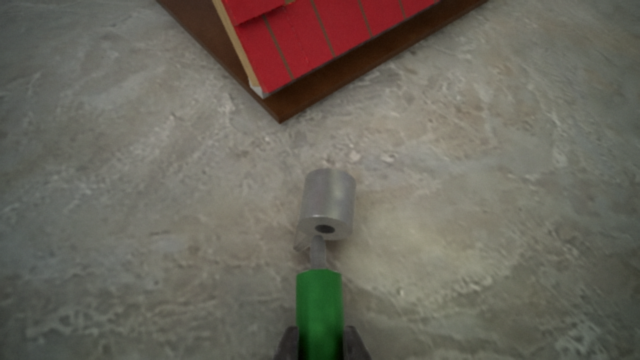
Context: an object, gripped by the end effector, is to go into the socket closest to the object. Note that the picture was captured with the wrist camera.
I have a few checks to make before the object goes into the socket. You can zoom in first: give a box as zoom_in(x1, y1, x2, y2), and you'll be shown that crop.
zoom_in(260, 190, 390, 320)
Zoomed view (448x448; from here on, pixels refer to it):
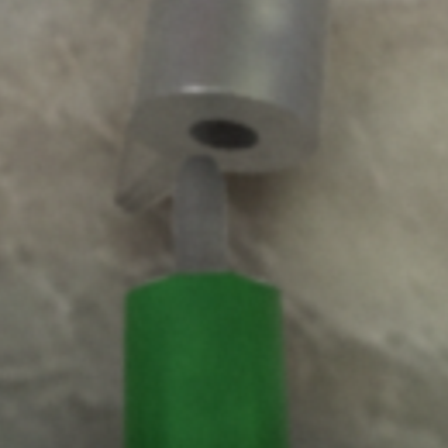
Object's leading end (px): x=198, y=159
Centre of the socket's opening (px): x=223, y=135
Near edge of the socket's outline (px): x=226, y=120
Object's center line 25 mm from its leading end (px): x=205, y=429
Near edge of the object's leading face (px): x=199, y=150
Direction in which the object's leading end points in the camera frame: [-0.03, -0.85, 0.53]
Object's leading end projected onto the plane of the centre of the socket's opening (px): x=202, y=134
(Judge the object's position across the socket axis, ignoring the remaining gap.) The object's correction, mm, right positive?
2.1 mm
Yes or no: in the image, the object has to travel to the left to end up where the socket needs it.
No
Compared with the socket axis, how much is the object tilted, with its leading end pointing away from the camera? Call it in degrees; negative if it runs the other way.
+1
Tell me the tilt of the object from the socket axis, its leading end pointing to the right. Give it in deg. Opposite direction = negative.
-8
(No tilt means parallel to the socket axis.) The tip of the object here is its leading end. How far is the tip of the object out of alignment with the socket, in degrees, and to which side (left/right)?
8 degrees, left
